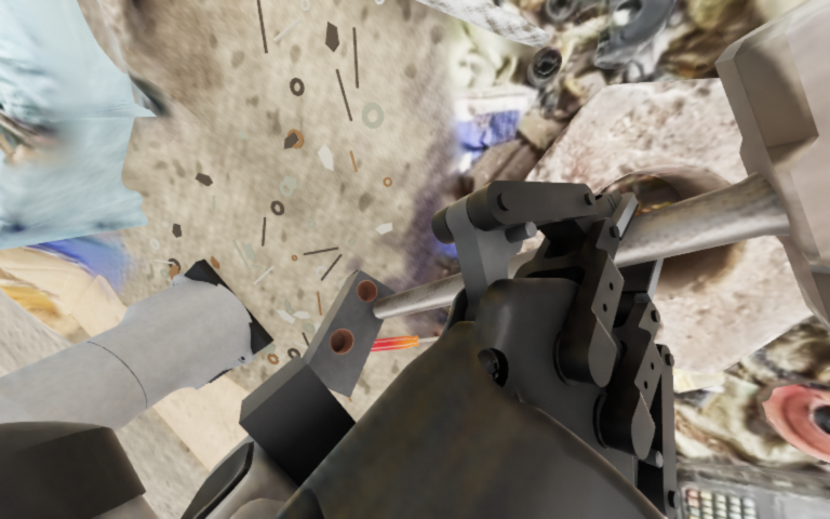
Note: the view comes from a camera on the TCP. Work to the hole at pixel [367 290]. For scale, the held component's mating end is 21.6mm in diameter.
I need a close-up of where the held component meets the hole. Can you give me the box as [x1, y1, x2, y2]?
[330, 250, 440, 360]
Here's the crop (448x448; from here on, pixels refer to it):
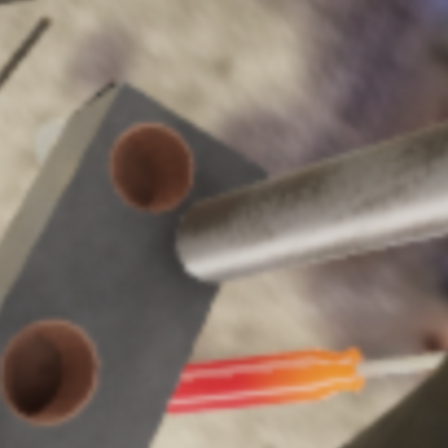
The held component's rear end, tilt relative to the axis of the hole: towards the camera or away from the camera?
Away
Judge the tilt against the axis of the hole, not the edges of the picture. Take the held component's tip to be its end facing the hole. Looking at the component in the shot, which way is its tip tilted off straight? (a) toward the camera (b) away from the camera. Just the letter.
a
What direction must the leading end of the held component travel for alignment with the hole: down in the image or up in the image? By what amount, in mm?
Up, 23.8 mm
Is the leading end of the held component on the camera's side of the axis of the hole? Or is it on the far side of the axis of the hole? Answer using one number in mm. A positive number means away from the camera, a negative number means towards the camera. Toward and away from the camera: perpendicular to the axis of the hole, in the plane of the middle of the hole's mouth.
1.2
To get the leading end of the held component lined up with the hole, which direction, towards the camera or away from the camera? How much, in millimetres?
Towards, 1.2 mm
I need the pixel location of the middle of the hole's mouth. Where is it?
(152, 167)
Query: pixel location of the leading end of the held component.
(208, 242)
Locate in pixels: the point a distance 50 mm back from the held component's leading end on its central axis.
(331, 208)
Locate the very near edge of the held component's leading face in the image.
(176, 255)
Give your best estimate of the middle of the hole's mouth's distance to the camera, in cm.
29.4 cm
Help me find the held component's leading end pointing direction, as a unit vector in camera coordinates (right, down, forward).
[-0.65, 0.29, 0.70]
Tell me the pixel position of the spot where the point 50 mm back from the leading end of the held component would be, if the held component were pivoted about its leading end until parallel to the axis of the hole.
(306, 214)
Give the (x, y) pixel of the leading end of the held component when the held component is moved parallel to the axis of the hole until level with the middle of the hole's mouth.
(184, 248)
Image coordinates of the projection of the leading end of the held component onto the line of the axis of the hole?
(175, 157)
